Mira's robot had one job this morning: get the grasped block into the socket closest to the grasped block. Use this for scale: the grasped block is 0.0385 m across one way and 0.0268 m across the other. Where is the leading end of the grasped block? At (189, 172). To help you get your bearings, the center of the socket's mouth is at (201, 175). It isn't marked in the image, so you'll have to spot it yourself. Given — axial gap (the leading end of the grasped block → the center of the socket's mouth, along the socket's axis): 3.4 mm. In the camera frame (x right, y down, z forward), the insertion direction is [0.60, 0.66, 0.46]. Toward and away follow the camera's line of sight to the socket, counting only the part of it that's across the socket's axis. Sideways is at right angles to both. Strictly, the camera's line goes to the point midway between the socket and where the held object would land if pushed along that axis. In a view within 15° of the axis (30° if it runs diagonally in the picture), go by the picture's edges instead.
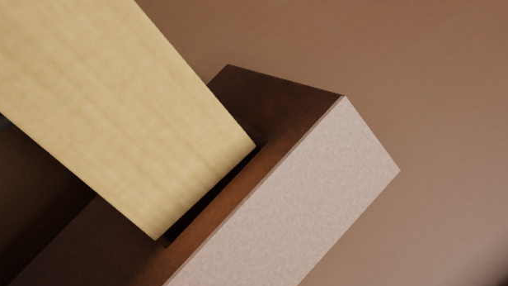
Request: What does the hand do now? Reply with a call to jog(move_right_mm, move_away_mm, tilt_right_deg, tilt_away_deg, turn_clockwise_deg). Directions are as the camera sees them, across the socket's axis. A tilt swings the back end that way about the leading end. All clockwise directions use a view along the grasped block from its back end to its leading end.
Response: jog(1.7, 0.3, 0, 9, -6)
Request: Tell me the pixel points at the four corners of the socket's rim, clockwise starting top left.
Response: (230, 114), (274, 135), (165, 249), (136, 211)
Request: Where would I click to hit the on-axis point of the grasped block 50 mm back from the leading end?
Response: (69, 52)
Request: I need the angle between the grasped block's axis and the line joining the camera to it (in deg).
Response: 56°
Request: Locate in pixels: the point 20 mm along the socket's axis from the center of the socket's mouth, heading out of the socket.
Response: (156, 130)
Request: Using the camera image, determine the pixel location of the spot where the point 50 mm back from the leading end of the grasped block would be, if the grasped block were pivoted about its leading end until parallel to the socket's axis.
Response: (64, 46)
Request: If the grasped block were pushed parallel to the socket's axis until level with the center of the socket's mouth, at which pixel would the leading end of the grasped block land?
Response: (197, 180)
